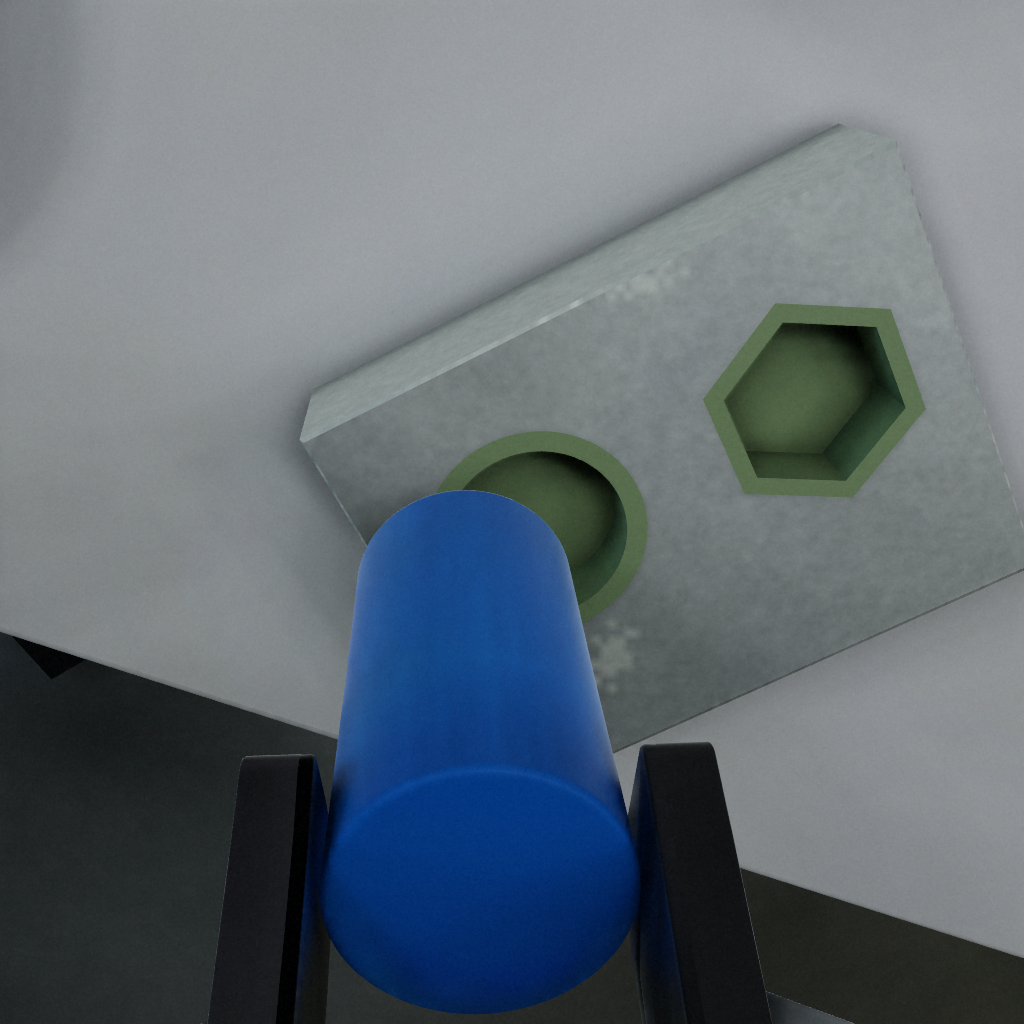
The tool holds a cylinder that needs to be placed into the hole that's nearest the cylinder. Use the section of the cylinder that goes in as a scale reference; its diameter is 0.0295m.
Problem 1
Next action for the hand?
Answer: Move the cylinder 12 mm right and 9 mm away from the camera. Then push it straight in.
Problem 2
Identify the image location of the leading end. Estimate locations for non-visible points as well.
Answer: (464, 585)
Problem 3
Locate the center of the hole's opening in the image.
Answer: (536, 536)
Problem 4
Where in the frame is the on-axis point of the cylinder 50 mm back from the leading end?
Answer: (474, 827)
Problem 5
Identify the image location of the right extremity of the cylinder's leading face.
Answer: (570, 570)
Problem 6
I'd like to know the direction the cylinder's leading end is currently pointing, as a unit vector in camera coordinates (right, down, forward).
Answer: [-0.06, -0.42, 0.91]
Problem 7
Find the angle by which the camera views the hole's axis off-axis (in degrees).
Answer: 25.8°
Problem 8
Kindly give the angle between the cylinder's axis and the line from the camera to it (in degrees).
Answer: 28.6°
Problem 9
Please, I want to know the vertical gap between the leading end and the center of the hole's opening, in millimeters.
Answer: 30 mm
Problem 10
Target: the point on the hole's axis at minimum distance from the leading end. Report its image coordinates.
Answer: (556, 626)
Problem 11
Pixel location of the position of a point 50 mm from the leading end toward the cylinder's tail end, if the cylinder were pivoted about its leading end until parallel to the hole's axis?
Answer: (482, 821)
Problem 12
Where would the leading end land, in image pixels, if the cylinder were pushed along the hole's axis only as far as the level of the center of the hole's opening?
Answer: (457, 500)
